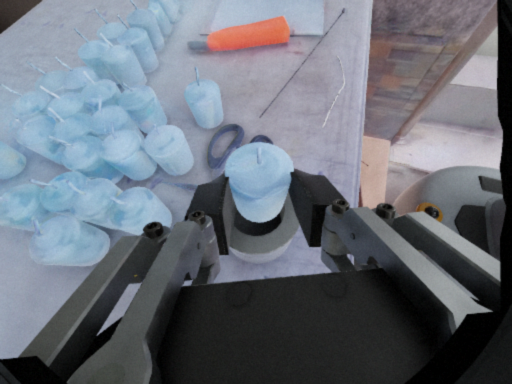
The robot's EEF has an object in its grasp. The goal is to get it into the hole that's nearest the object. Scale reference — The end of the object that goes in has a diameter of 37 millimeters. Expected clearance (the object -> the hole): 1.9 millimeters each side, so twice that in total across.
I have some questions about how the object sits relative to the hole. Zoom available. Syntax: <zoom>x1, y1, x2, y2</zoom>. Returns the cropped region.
<zoom>200, 120, 330, 250</zoom>
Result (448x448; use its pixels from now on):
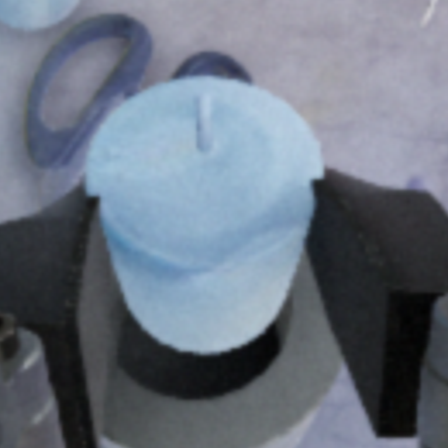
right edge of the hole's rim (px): [292, 296]
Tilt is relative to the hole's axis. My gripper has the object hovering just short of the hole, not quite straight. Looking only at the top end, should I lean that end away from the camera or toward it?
Toward the camera.
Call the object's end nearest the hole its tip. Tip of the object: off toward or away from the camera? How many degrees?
Toward, 5°
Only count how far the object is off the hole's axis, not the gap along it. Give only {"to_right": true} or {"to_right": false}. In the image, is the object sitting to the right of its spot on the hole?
{"to_right": true}
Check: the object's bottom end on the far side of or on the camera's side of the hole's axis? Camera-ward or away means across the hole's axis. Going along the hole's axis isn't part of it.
far side
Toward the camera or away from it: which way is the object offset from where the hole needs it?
Away
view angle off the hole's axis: 20 degrees
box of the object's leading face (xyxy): [125, 213, 285, 356]
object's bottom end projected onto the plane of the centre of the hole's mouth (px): [205, 287]
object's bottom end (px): [204, 280]
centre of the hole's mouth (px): [194, 302]
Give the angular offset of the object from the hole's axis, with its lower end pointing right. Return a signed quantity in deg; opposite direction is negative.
-1
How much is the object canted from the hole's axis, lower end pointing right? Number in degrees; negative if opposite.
-1
